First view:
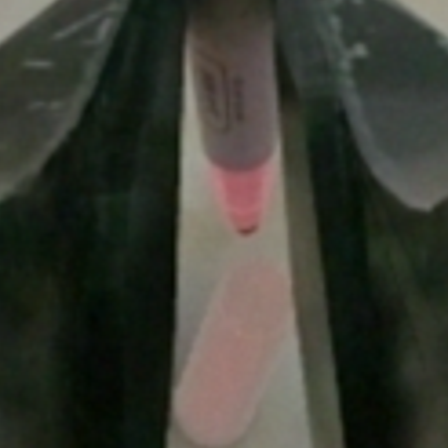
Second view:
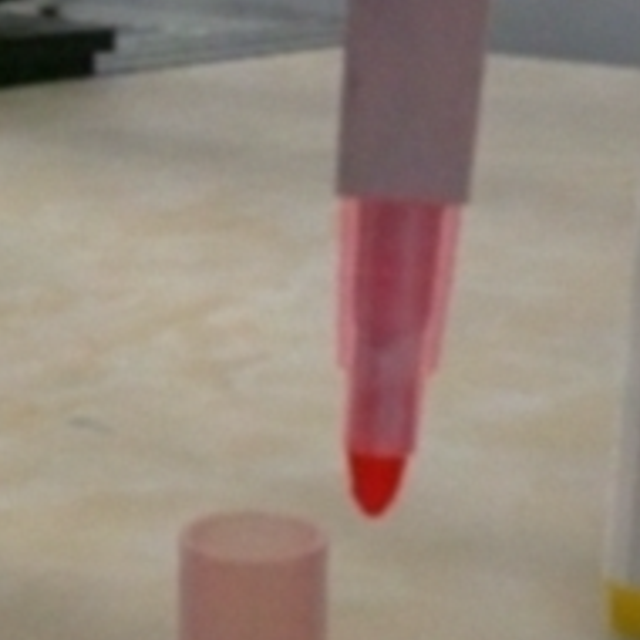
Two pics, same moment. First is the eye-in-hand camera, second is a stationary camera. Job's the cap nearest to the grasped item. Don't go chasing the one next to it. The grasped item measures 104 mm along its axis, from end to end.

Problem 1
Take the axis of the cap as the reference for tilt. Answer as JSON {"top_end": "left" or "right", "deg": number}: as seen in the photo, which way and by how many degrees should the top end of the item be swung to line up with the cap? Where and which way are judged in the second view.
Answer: {"top_end": "left", "deg": 3}
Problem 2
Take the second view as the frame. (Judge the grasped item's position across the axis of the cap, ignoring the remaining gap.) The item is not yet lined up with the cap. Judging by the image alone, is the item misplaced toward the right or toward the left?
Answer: Toward the right
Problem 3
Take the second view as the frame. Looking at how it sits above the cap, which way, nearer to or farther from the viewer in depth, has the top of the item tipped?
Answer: Away from the viewer
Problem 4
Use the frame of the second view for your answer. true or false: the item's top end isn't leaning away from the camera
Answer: false
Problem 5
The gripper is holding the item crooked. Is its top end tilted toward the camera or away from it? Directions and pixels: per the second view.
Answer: away
